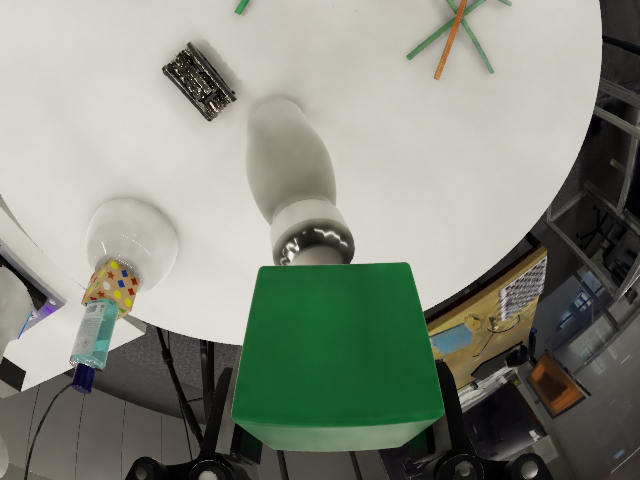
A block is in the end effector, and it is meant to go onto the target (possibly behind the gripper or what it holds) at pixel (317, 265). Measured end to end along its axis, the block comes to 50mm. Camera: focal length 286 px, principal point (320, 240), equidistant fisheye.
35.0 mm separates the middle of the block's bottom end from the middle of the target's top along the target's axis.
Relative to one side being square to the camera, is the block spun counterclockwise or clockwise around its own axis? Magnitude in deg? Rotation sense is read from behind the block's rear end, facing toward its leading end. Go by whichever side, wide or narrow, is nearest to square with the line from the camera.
clockwise, 1°
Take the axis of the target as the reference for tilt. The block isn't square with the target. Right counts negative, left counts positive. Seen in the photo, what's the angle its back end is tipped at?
13°
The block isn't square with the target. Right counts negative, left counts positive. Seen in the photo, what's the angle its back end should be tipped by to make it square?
-13°
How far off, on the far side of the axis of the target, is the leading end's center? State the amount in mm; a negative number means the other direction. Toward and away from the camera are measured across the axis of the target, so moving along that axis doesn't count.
-11.4
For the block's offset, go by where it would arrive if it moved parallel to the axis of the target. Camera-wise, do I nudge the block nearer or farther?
farther
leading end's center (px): (334, 307)
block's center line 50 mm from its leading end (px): (337, 442)
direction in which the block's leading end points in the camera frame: [0.01, -0.65, 0.76]
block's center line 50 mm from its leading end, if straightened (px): (376, 435)
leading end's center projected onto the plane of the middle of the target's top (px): (316, 248)
